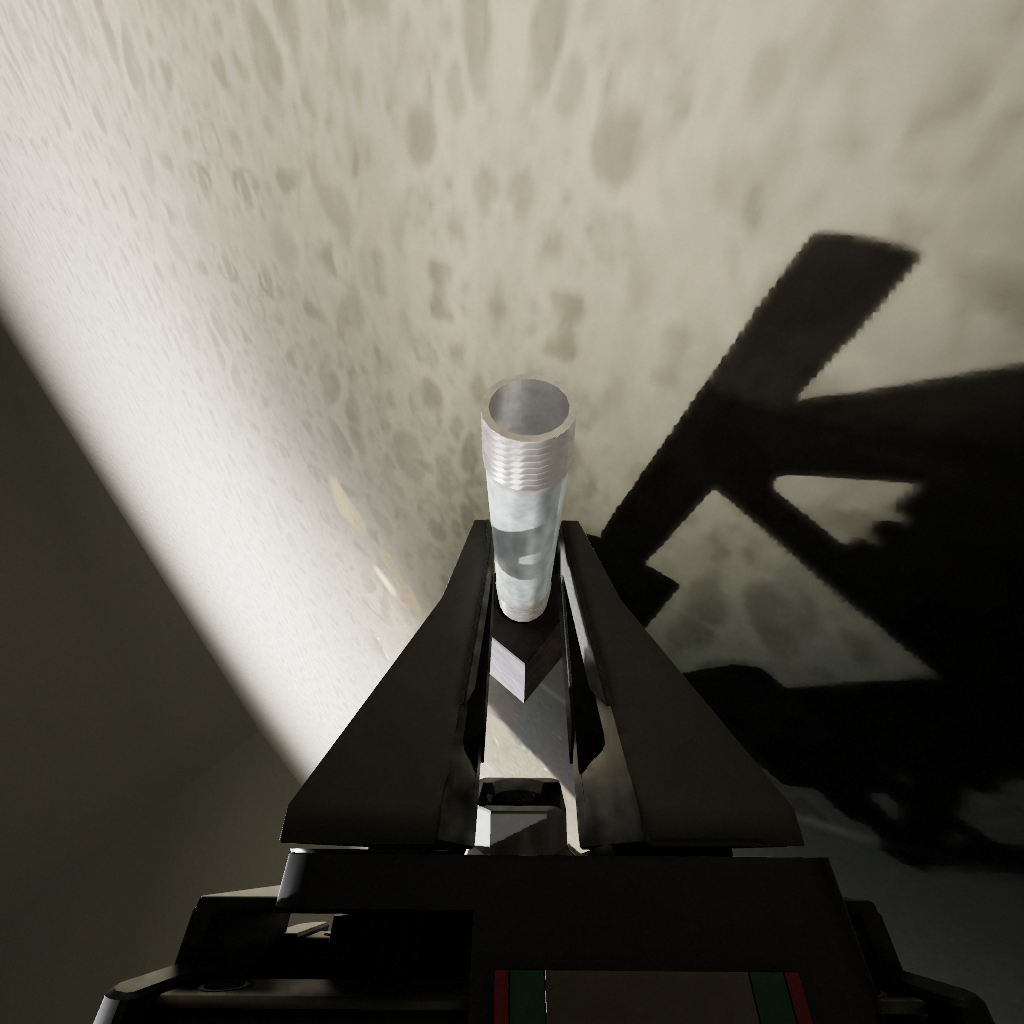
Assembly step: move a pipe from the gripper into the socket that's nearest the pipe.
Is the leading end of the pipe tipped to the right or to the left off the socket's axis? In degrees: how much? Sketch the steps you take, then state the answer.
Leading end at [523, 598]
50 mm back along its center line: [525, 533]
If it were straight, that would be at [524, 517]
The difference has a component of 1.0 px to the right
At about 3.39 px/mm, that's 1.0 / 3.39 = 0.3 mm
Its back end leans asin(0.3 / 50) = 0° that way
=> 0°
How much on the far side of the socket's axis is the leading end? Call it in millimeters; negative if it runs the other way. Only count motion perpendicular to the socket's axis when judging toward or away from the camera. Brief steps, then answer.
Leading end at [523, 598], socket at [521, 598]
Gap along the axis ≈ 2.8 mm
Pushed straight in, it lands at [523, 601]
Its miss has a component of 3.7 px nearer to the camera
Scale that way ≈ 2.28 px/mm
Offset = 3.7 / 2.28 = 1.6 mm
=> -1.6
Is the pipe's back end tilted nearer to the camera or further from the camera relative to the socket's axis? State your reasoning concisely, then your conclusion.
If it were straight, the pipe would be seen about 28° from end-on
It's seen about 22° from end-on
Its back end leans 28 - 22 = 6° nearer to the camera, so its leading end points further from the camera
=> Nearer
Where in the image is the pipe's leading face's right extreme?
[547, 598]
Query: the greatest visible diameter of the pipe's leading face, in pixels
48
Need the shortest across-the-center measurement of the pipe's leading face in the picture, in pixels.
46
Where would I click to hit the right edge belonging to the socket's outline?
[549, 598]
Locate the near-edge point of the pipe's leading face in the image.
[522, 622]
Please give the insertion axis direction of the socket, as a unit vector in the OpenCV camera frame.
[0.01, 0.64, 0.77]
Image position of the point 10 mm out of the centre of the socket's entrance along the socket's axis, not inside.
[522, 585]
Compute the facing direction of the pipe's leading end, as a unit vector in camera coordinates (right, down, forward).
[0.01, 0.55, 0.84]
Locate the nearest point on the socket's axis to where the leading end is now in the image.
[521, 594]
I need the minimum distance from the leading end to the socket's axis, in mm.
1.7
